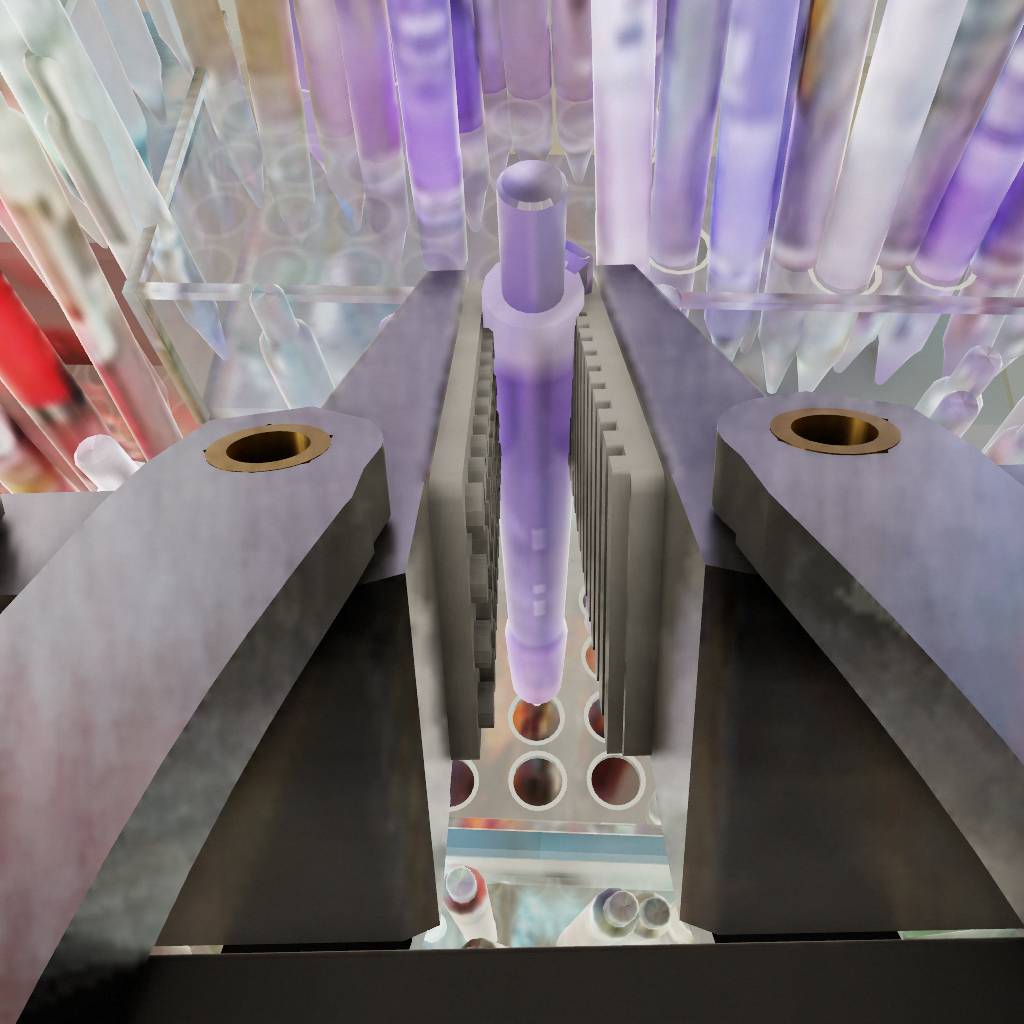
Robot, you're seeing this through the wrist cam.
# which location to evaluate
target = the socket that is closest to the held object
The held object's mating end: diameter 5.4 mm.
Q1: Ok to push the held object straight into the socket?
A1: Yes. It's lined up and straight, so push it straight in.
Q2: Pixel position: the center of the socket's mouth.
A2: (536, 716)
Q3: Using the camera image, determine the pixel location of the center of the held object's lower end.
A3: (537, 702)
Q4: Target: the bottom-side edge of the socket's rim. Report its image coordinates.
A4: (536, 740)
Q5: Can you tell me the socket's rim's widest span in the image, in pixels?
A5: 48 px
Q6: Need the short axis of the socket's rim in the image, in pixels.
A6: 47 px
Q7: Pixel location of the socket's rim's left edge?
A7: (512, 716)
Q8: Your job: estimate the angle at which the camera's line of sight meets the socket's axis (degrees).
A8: 15 degrees
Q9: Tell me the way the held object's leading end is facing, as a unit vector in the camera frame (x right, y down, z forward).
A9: [0.03, 0.48, 0.88]
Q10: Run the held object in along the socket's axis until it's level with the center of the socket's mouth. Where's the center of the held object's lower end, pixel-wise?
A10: (536, 723)
